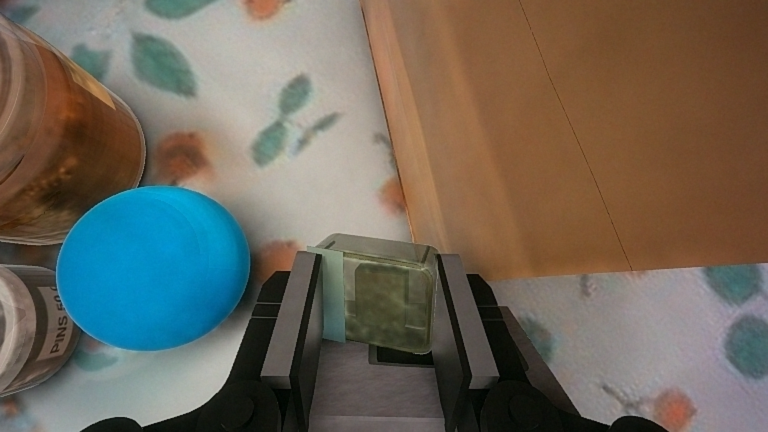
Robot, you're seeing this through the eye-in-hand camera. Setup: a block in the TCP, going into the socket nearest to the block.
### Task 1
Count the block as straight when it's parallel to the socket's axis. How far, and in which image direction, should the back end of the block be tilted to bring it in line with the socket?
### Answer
2° to the right

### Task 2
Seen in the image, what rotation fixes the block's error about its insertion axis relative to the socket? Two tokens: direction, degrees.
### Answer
anticlockwise 16

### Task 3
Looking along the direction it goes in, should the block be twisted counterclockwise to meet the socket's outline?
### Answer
Yes.

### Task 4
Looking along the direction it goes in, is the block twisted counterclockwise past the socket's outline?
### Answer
No.

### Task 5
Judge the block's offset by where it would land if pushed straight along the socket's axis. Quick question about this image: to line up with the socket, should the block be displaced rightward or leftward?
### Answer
It should be displaced rightward.

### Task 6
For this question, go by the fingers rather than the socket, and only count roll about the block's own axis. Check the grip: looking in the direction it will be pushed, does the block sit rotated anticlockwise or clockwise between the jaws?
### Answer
It sits rotated clockwise between the jaws.
